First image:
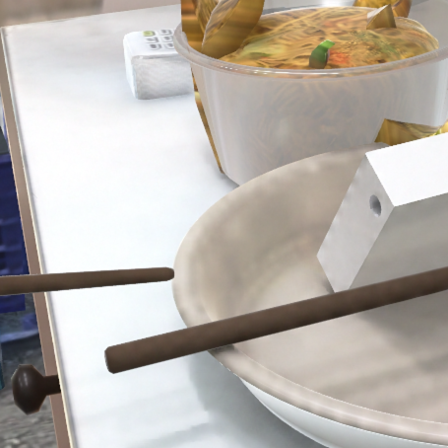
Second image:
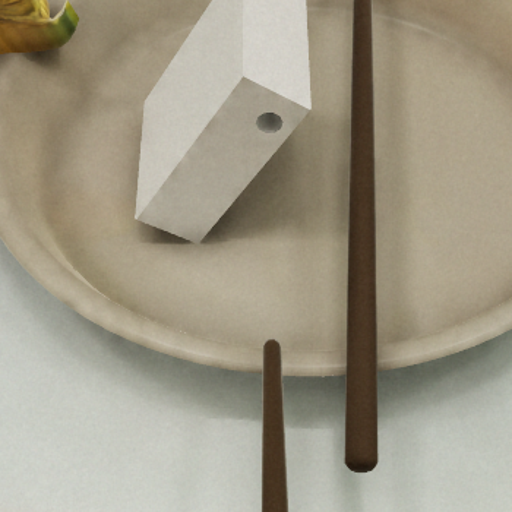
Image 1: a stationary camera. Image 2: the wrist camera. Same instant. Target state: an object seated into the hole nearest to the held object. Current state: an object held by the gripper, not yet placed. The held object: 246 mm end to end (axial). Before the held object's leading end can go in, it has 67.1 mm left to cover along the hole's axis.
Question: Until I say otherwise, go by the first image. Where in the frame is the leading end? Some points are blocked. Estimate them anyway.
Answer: (172, 273)
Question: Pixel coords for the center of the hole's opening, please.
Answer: (375, 205)
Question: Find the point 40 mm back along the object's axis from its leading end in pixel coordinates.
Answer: (38, 283)
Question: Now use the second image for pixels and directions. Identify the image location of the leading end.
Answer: (271, 342)
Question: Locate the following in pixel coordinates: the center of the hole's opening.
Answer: (269, 122)
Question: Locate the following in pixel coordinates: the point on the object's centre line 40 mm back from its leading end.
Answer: (274, 476)
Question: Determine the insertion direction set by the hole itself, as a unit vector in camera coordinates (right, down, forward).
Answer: [-0.06, -0.84, 0.54]
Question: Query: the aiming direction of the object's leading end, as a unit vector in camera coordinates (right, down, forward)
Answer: [-0.08, -0.71, 0.70]
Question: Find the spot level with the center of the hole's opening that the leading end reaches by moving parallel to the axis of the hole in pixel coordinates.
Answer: (268, 136)
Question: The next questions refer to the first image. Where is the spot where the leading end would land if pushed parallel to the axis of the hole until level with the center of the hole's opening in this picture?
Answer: (374, 219)
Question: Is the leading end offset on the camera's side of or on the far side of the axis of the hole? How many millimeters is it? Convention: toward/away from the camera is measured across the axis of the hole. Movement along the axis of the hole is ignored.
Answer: far side, 3 mm
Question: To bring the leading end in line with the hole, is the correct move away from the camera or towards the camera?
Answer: towards
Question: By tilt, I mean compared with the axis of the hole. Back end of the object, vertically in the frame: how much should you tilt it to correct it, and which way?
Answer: 10°, down
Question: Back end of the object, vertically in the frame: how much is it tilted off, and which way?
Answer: 10°, up
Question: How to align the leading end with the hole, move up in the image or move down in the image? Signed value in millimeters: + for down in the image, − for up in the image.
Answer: -4
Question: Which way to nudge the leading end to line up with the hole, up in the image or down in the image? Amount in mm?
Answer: up, 4 mm
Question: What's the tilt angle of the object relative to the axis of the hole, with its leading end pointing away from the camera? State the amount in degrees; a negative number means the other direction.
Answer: 6
